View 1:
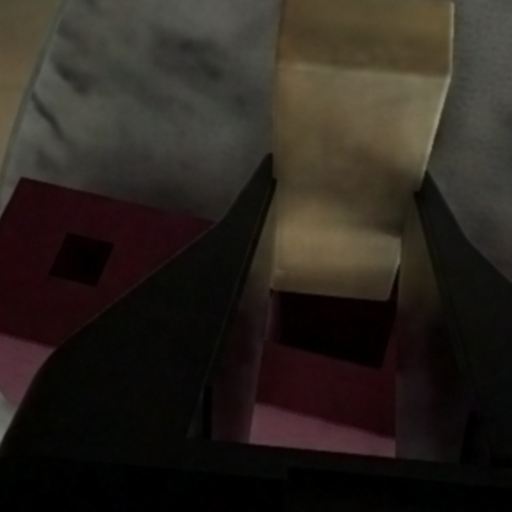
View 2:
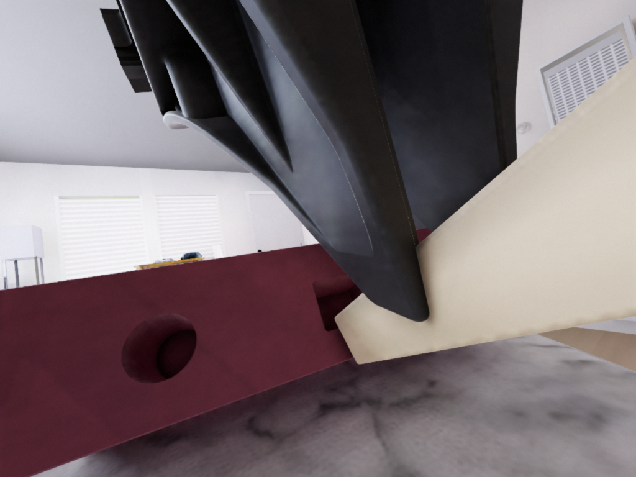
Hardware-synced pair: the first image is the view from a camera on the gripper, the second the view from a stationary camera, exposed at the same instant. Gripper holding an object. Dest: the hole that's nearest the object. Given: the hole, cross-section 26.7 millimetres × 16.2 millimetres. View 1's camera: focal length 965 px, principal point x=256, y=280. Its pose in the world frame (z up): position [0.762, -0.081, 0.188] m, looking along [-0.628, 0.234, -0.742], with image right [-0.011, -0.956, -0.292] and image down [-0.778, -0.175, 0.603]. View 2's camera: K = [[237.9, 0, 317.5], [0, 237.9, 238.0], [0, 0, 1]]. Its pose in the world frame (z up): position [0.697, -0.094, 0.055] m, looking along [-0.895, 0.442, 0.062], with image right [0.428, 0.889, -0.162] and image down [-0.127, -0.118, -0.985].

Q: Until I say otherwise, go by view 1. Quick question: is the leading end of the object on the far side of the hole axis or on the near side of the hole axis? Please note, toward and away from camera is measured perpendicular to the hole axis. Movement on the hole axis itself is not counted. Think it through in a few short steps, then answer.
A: View 1: leading end at x=332, y=267, hole at x=328, y=320
View 2: leading end at x=376, y=322, hole at x=354, y=296
Let g be the gap along the axis, d the offset away from view 1's camera, and s the offset to the right in view 1
s ≈ 0.6 mm
In view 1 it looks 11.2 mm out along the axis: 0.45 g + 0.89 d = 11.2
In view 2 it looks 1.6 mm out along the axis: 0.49 g - 0.04 d - 0.87 s = 1.6
Solving: g = 5.1 mm, d = 10.0 mm
So: Far side
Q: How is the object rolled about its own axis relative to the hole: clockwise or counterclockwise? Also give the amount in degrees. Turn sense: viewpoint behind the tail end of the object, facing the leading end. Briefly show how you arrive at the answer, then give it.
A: Across its leading end, its midline runs from x=274, y=261 to x=390, y=272
Matched to the hole, that would run from x=276, y=252 to x=388, y=282
So it's rolled about 10° counterclockwise
So: 10° counterclockwise
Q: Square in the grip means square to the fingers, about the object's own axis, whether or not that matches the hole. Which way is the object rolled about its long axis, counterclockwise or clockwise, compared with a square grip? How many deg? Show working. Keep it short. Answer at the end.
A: Across its leading end, its midline runs from x=274, y=261 to x=390, y=272
Square in the fingers, that would run from x=273, y=262 to x=390, y=272
So it's rolled about 1° clockwise
So: 1° clockwise
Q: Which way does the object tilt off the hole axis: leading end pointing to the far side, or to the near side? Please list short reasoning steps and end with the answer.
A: If it were straight, the object would be seen about 30° from end-on
It's seen about 27° from end-on
Its tail end leans 30 - 27 = 3° to the near side, so its leading end points to the far side
So: Far side
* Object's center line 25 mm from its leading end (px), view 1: x=340, y=207
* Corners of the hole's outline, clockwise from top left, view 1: x=278, y=273, x=399, y=302, x=381, y=369, x=256, y=338
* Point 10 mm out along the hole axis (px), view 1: x=328, y=297
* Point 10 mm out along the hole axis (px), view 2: x=367, y=288
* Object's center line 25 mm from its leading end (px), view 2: x=423, y=298
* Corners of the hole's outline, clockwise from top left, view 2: x=311, y=282, x=377, y=268, x=395, y=311, x=325, y=332
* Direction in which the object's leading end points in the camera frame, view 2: [-0.21, 0.50, 0.84]
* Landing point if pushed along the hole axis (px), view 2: x=369, y=324
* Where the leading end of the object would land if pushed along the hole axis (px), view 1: x=331, y=278
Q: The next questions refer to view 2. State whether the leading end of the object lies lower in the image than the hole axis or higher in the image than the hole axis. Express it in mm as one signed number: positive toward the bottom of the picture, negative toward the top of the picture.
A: 10.0
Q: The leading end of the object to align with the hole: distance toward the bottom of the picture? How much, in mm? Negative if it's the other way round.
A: -10.0
